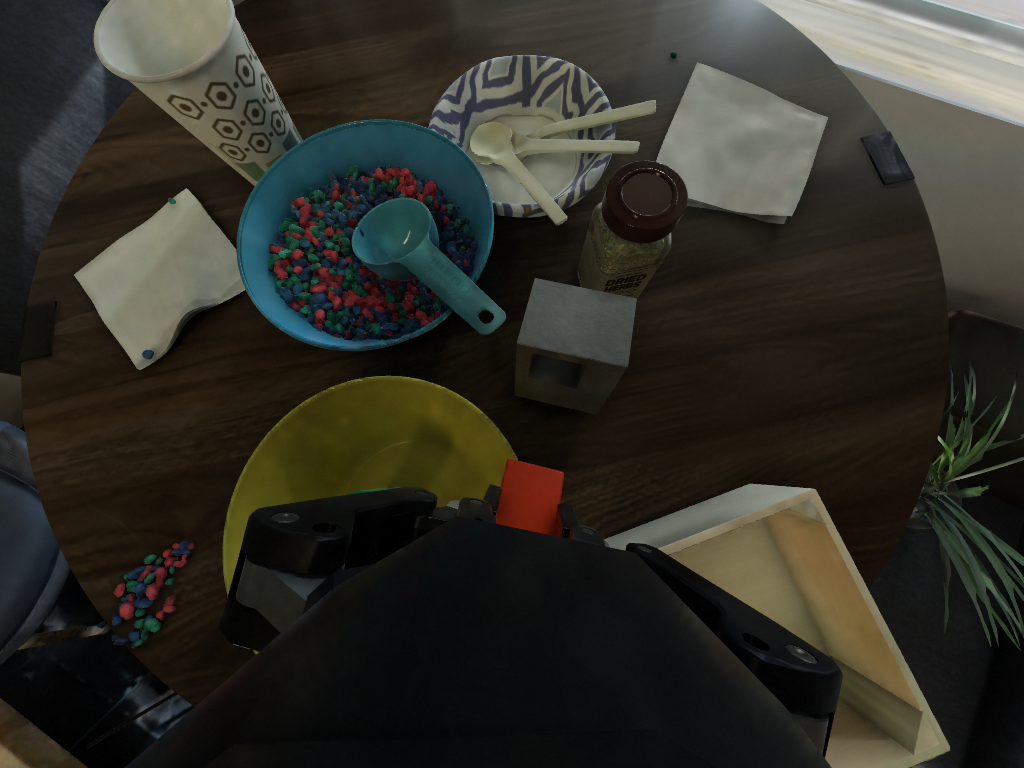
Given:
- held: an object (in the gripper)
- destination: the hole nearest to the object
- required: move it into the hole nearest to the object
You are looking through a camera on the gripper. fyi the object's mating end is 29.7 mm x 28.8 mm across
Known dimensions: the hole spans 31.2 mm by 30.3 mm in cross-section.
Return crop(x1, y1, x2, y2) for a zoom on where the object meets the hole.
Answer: crop(440, 330, 690, 580)
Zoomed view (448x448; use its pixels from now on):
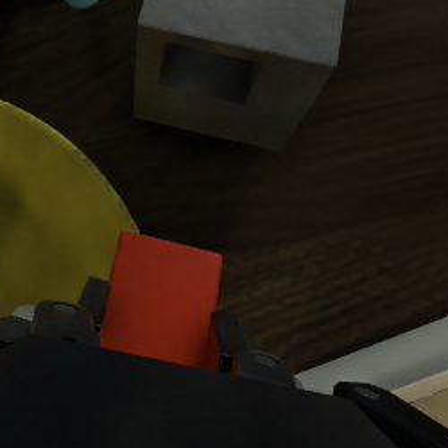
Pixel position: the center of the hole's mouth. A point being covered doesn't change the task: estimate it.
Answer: (206,75)
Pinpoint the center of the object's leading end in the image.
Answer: (165,262)
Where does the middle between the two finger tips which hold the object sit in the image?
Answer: (153,332)
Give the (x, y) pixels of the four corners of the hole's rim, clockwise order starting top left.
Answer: (163,41), (262,63), (245,104), (158,85)
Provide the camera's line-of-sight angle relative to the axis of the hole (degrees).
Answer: 62.7
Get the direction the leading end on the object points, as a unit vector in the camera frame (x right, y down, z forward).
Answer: [0.21, -0.75, 0.62]
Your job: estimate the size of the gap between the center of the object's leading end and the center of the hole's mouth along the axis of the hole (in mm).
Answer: 60.6
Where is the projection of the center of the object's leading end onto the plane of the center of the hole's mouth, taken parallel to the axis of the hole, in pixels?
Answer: (205,80)
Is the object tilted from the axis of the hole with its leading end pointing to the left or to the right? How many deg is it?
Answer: 1.0° left
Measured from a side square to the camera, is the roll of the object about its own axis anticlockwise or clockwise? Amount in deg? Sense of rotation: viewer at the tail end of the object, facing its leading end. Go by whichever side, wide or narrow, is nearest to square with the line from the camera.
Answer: 2.7° clockwise
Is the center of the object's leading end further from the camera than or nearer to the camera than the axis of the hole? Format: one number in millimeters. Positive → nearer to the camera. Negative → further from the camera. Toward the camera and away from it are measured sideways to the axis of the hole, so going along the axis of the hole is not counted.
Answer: -4.2
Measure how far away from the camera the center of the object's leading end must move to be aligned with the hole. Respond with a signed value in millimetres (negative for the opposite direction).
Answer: -4.2
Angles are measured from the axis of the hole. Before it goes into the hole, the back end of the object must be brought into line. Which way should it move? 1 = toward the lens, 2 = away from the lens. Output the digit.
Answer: 2
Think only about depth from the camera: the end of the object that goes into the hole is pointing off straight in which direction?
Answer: Away from the camera
